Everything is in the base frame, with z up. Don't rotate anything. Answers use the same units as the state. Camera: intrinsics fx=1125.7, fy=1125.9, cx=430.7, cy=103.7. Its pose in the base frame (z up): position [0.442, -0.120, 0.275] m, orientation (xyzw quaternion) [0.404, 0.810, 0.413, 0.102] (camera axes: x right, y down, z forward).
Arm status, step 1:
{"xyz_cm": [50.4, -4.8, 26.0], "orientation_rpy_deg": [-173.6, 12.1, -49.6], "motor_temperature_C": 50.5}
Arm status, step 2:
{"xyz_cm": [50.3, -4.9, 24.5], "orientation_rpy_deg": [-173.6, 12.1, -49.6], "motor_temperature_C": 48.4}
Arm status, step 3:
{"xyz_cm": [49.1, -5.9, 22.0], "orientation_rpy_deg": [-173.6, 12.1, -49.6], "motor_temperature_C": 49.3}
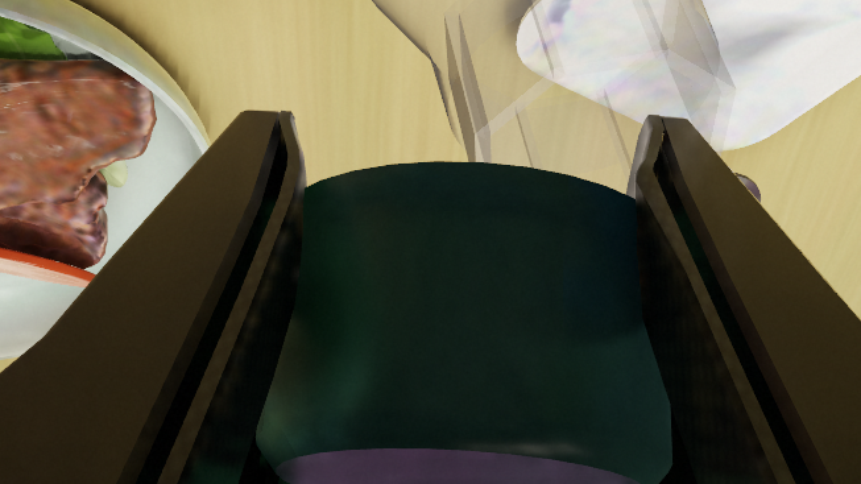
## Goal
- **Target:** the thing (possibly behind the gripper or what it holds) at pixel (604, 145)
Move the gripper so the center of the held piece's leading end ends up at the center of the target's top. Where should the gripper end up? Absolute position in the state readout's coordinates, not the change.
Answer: [48.4, -4.6, 21.0]

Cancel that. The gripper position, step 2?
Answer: [50.3, -4.9, 24.5]

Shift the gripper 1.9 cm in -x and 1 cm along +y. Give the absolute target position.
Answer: [47.2, -4.9, 22.0]
